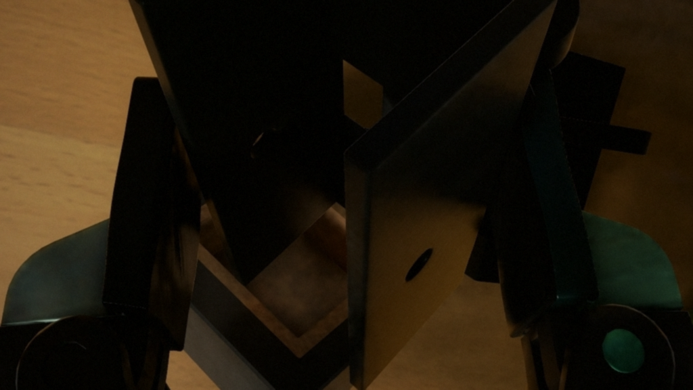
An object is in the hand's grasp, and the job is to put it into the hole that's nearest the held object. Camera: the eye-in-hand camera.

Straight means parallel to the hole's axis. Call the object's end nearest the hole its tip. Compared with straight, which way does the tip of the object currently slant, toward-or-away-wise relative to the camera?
Away from the camera
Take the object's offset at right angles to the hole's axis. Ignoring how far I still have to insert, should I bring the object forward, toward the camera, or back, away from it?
I should bring it back.
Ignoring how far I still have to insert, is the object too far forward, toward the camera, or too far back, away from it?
It's too far forward.
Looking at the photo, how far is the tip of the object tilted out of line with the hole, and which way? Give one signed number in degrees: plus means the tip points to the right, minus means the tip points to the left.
10°
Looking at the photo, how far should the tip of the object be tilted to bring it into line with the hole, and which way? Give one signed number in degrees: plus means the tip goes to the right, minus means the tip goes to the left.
-10°
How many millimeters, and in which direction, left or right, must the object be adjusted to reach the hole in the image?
13.8 mm, left
